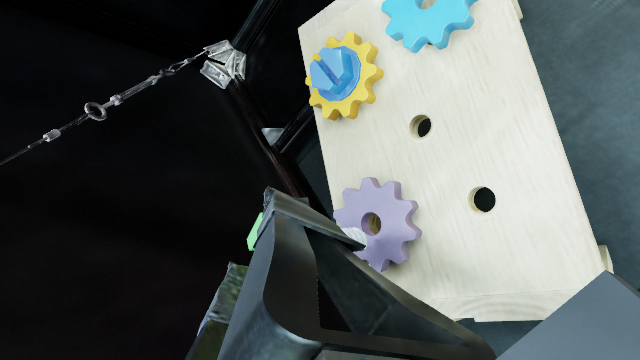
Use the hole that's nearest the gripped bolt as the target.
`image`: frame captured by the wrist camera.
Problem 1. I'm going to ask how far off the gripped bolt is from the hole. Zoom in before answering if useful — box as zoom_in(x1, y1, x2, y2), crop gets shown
zoom_in(320, 180, 420, 280)
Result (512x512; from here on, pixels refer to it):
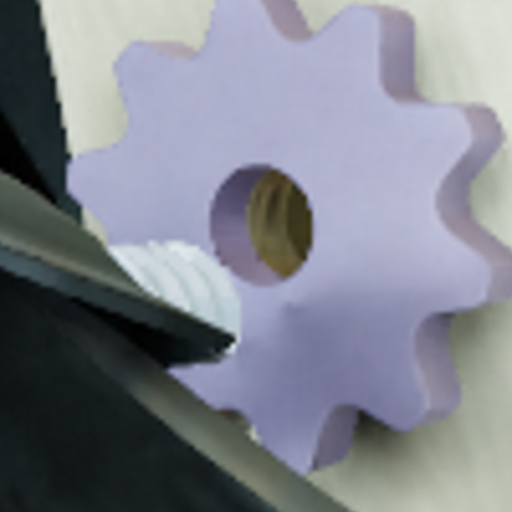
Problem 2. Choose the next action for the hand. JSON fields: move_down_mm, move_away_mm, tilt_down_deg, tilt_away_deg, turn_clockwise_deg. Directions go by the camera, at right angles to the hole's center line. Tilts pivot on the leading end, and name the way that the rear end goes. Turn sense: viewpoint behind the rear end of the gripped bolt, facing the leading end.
{"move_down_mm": -7.6, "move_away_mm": 4.6, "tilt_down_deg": 3, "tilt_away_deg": -3, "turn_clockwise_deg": 0}
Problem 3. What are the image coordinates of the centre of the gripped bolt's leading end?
(204, 308)
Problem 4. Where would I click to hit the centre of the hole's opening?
(259, 225)
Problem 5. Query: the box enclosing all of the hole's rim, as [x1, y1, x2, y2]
[208, 165, 312, 285]
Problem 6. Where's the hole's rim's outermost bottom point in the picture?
(269, 286)
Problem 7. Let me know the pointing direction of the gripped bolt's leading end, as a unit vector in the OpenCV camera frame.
[0.68, 0.08, 0.73]
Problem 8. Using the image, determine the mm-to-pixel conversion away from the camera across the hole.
7.8
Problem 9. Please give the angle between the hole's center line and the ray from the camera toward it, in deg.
30.9 degrees
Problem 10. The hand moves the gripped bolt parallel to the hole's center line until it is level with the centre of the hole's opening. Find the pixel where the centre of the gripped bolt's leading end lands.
(308, 289)
